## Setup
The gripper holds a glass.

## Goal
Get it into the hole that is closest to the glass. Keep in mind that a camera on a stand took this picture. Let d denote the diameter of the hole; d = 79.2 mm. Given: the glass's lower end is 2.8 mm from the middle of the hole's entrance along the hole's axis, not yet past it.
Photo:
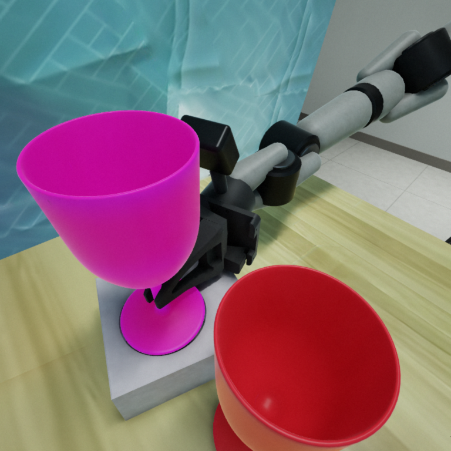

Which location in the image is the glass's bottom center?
[163, 312]
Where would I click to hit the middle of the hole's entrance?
[163, 312]
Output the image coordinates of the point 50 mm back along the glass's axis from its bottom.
[154, 281]
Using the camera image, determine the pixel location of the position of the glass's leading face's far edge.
[157, 279]
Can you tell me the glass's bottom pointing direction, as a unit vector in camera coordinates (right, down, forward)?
[-0.02, 0.71, 0.70]
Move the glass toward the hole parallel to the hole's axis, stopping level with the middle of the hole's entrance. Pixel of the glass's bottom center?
[164, 314]
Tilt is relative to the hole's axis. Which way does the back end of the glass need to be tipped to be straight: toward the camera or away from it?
The back end needs to be tipped away from the camera.
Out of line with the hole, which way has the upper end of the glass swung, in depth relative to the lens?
Toward the lens
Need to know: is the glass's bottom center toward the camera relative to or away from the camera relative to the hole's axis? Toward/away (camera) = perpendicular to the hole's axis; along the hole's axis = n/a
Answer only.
Toward
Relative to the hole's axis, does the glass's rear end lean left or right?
Left
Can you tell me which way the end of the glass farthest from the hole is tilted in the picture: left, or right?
Left
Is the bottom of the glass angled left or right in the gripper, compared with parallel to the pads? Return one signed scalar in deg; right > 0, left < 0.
0
